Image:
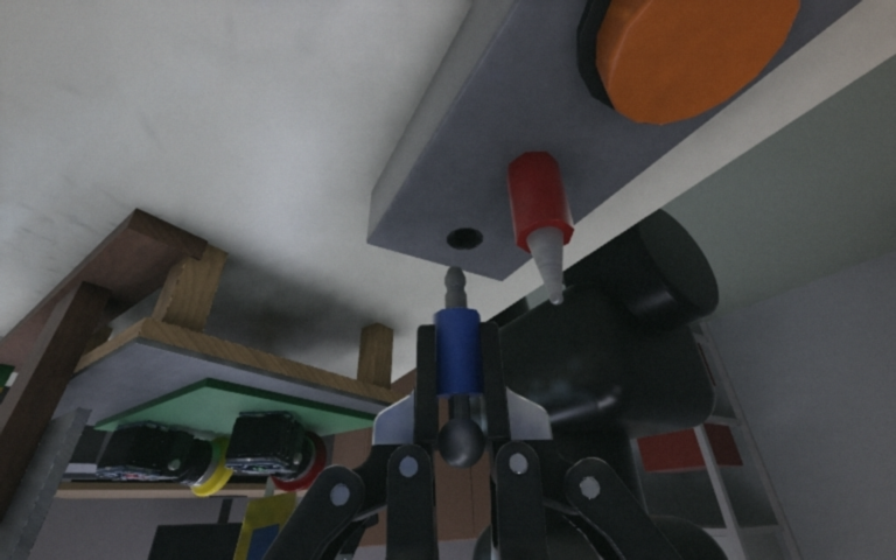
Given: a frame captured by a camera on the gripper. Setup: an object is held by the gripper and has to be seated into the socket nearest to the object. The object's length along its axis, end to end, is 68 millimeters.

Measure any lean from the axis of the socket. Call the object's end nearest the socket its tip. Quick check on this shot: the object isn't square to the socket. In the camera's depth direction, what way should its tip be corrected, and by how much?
Away from the camera, 8°
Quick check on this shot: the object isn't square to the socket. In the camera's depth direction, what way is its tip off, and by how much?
Toward the camera, 8°
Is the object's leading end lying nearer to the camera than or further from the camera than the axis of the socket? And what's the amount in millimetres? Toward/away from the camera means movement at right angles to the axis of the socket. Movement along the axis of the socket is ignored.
Nearer, 6.2 mm
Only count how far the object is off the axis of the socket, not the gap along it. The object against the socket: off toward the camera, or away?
toward the camera
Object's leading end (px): (454, 268)
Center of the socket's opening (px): (464, 239)
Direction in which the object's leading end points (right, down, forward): [-0.03, -0.92, 0.39]
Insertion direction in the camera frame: [-0.03, -0.86, 0.52]
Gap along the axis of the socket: 18.0 mm
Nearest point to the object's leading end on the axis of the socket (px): (467, 276)
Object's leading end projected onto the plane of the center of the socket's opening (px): (453, 230)
